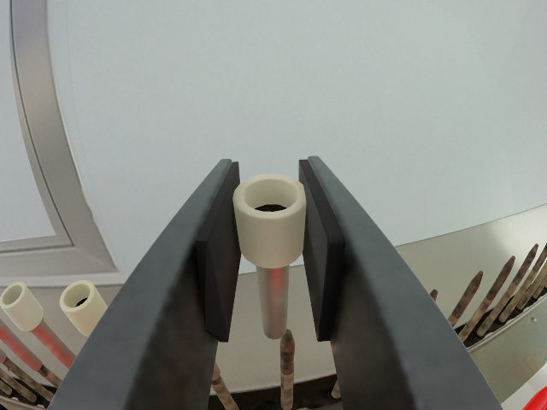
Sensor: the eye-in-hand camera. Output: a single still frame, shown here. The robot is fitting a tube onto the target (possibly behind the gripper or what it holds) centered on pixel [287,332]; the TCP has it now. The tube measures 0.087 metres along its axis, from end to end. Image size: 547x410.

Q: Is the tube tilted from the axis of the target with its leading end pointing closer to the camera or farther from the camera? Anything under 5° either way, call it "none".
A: farther
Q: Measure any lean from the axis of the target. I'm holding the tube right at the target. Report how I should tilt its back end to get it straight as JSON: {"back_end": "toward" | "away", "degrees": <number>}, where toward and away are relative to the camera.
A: {"back_end": "away", "degrees": 8}
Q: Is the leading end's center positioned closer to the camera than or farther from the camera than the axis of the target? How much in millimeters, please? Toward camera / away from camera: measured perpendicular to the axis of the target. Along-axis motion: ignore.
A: 4.0 mm closer
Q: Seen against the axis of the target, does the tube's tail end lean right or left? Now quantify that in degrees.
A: 1° right
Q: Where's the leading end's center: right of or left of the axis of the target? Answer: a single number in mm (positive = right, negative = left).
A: -6.7
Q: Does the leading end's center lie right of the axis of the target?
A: no
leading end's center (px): [274, 329]
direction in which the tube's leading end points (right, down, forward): [0.02, 0.78, 0.62]
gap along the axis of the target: 9.7 mm
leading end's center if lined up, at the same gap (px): [287, 322]
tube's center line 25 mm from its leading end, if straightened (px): [273, 299]
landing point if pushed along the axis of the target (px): [275, 338]
